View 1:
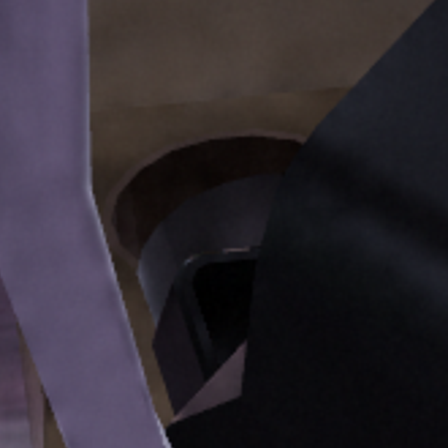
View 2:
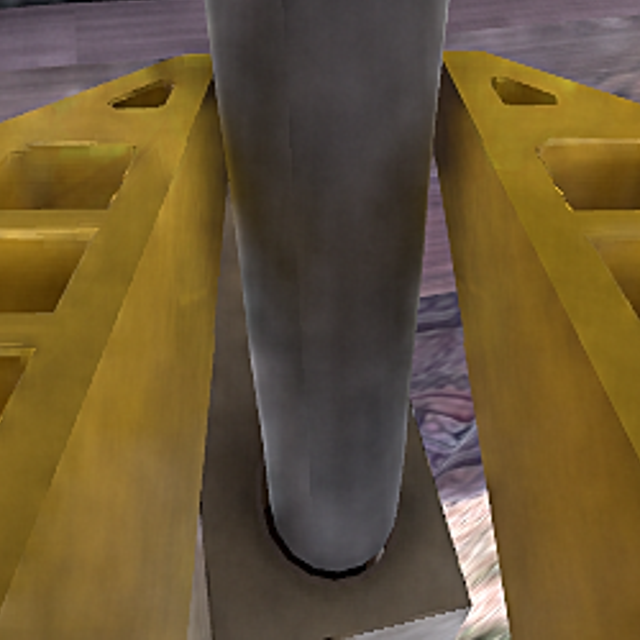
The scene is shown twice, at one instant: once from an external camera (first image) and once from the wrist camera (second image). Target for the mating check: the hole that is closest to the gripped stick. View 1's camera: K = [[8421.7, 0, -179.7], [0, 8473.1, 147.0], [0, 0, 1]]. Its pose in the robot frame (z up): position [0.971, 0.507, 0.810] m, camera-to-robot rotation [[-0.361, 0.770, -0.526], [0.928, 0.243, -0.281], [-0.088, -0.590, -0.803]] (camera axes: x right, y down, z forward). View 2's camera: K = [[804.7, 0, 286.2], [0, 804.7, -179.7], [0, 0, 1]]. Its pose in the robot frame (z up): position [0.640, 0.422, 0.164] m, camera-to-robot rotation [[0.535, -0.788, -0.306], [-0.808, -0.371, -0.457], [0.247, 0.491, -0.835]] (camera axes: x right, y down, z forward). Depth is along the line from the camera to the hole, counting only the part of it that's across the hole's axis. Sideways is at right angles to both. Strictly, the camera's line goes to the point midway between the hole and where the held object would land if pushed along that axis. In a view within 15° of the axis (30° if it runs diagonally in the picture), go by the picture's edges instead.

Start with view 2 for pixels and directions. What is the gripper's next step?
Tilt the gripped stick's back end 6.7° right and 7.6° away from the camera, pivoting on its leading end. Shift the gripped stick 1.6 mm away from the camera. Then guide it straight in.
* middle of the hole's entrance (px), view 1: [233, 207]
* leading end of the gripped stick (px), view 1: [244, 246]
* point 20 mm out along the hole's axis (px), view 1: [255, 365]
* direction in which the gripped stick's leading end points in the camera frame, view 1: [-0.25, -0.74, 0.62]
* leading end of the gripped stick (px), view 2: [333, 486]
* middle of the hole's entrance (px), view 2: [328, 492]
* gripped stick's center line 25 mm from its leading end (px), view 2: [332, 426]
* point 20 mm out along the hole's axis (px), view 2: [345, 436]
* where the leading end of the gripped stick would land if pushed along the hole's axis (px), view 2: [328, 503]
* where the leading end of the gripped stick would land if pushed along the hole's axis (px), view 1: [237, 198]
